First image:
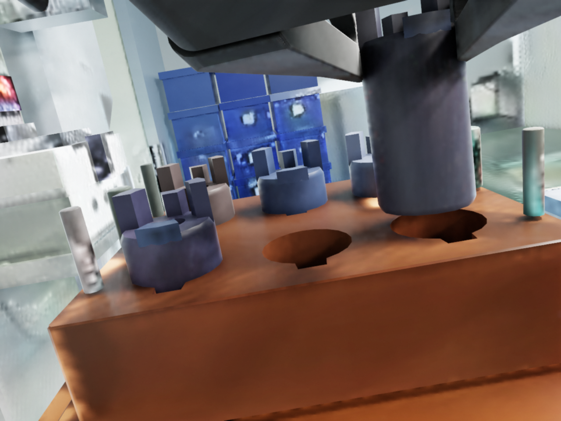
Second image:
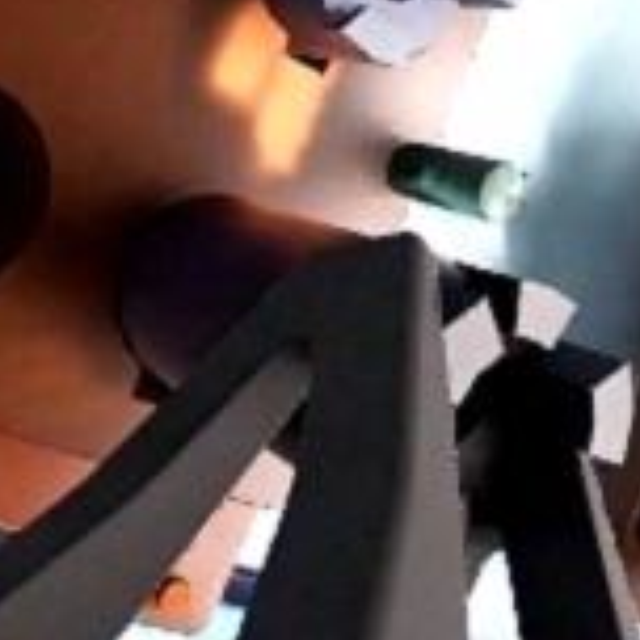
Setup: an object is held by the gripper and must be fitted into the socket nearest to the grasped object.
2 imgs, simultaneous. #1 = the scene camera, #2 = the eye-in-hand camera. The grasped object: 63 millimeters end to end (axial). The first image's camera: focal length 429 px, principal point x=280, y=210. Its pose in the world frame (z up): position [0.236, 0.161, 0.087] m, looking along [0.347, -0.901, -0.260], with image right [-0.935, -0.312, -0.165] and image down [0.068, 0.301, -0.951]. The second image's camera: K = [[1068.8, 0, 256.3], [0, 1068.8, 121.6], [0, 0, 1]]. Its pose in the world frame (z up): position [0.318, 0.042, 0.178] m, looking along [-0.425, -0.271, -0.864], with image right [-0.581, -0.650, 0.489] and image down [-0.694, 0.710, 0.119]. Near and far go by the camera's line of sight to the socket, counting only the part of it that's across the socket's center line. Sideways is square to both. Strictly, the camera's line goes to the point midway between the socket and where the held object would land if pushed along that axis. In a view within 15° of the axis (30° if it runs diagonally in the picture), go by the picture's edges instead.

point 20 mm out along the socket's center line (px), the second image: x=267, y=342
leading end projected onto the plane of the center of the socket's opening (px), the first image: x=427, y=223
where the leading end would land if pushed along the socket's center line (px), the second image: x=191, y=280
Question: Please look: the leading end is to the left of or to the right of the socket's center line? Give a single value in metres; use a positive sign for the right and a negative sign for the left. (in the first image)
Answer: -0.0039
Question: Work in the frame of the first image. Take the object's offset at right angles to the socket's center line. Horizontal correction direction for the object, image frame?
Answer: right
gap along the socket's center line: 0.0066 m
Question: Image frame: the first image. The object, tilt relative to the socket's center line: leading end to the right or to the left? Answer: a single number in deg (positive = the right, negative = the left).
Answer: 1.4
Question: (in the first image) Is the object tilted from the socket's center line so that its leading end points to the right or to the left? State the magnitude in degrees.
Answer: right, 1.4°
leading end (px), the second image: x=211, y=291
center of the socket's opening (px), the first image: x=440, y=223
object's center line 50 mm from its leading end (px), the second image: x=435, y=394
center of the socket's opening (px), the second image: x=201, y=302
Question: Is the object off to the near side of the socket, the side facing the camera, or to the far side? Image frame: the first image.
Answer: far
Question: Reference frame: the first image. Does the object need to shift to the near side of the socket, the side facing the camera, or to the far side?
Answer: near
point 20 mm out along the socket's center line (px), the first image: x=436, y=162
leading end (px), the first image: x=426, y=203
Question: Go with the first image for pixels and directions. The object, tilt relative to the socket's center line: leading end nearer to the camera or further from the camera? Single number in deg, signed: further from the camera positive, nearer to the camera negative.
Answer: -2.1
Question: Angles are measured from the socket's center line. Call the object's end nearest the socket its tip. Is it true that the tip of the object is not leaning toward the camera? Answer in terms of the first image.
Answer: No
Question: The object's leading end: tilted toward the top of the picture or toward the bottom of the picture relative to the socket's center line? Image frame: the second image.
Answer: down
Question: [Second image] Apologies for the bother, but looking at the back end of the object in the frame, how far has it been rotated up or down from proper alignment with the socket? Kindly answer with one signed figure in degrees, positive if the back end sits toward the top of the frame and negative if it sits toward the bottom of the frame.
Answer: +2.4°
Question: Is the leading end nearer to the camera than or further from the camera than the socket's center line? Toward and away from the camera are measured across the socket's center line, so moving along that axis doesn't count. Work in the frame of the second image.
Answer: nearer
